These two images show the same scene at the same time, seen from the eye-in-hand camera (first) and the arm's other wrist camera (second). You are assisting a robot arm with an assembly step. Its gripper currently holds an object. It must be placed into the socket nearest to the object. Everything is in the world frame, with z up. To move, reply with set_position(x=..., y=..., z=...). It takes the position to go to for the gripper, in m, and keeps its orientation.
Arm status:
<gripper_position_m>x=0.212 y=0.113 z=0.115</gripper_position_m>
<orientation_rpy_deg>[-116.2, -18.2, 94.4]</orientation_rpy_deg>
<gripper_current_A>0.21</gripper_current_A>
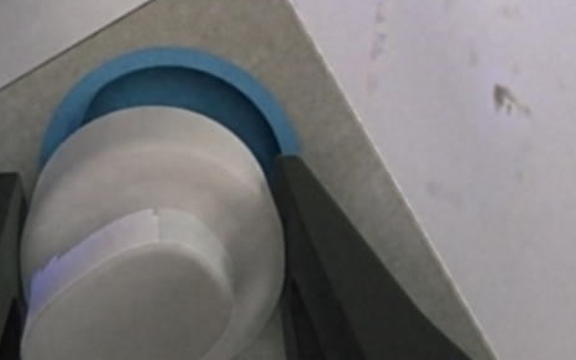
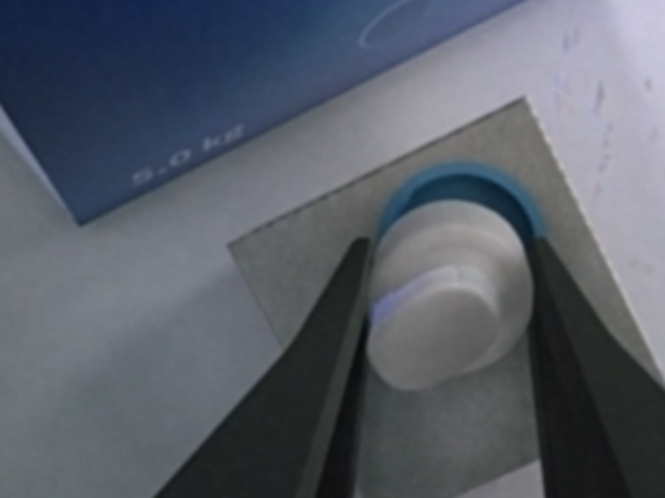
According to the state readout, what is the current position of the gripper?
x=0.212 y=0.113 z=0.115

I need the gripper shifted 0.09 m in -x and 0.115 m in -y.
set_position(x=0.122, y=-0.002, z=0.115)
